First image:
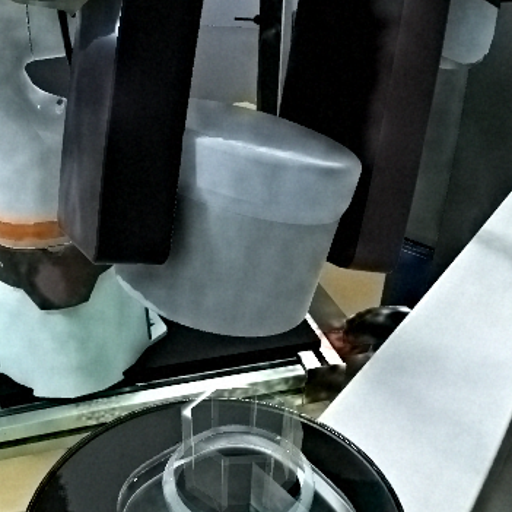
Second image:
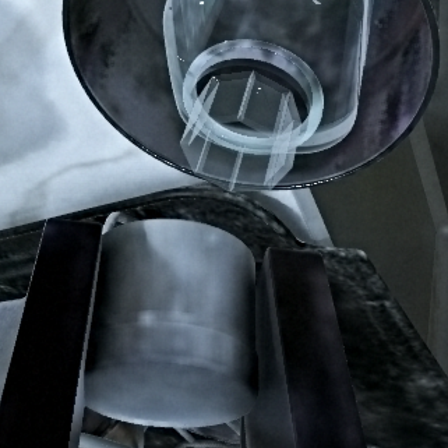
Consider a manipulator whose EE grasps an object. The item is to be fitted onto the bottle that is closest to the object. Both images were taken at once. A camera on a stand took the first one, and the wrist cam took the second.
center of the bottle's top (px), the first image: [241, 419]
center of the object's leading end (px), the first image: [212, 281]
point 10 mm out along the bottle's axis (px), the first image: [243, 363]
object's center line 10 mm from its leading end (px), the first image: [234, 202]
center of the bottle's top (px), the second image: [234, 155]
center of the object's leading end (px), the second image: [171, 263]
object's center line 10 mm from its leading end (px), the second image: [167, 330]
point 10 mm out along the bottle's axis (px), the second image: [221, 202]
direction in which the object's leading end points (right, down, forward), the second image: [0.07, -0.78, 0.63]
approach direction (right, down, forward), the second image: [0.29, -0.69, 0.66]
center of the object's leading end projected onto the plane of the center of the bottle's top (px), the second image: [209, 148]
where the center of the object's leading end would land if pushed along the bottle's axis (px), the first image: [213, 426]

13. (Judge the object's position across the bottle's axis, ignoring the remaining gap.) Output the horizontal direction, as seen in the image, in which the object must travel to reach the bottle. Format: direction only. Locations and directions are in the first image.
right

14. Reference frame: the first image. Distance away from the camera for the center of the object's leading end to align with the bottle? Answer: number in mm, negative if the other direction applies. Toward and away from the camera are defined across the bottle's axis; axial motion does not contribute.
1.6

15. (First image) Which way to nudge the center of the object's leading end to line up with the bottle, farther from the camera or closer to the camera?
farther

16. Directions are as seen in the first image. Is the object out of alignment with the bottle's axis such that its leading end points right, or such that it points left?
left

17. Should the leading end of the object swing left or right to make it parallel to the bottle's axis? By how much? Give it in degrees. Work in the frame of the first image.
13.6° right

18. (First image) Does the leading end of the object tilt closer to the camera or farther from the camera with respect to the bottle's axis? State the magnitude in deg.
2.2° closer

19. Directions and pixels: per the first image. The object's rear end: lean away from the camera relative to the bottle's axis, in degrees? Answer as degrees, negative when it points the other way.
2.2
